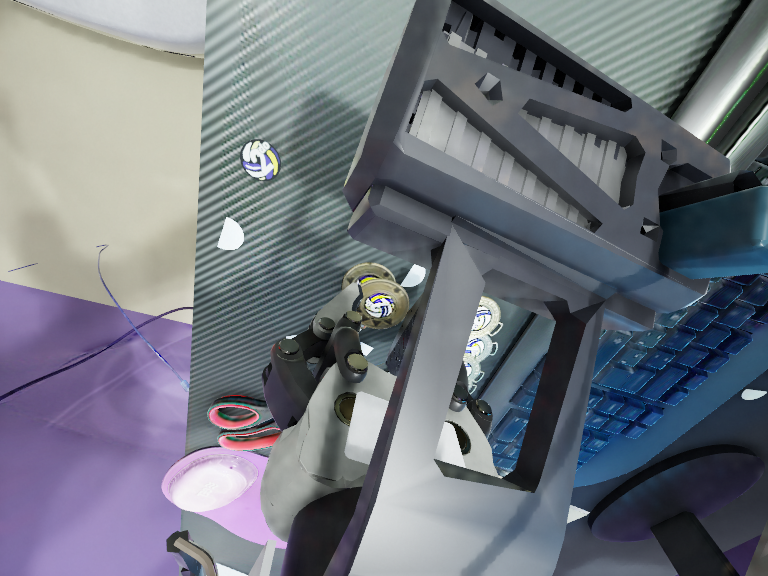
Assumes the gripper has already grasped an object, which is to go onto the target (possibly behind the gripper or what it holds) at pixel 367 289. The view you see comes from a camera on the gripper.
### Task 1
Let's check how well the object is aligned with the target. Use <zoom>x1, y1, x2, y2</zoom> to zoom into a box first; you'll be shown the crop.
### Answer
<zoom>310, 220, 450, 360</zoom>
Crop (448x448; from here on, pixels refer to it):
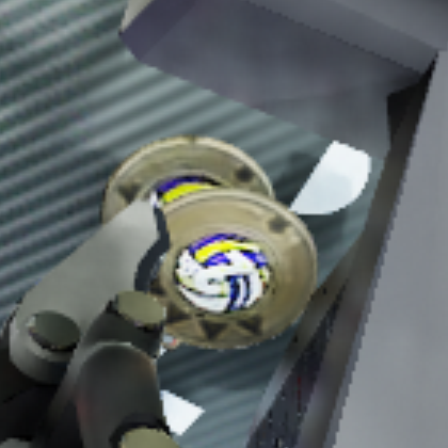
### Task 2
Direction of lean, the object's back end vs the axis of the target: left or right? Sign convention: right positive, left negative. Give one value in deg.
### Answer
0
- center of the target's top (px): (182,222)
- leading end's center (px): (216,274)
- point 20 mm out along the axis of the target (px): (180,277)
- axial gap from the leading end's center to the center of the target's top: 19.1 mm
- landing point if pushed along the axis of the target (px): (215,222)
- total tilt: 0 degrees
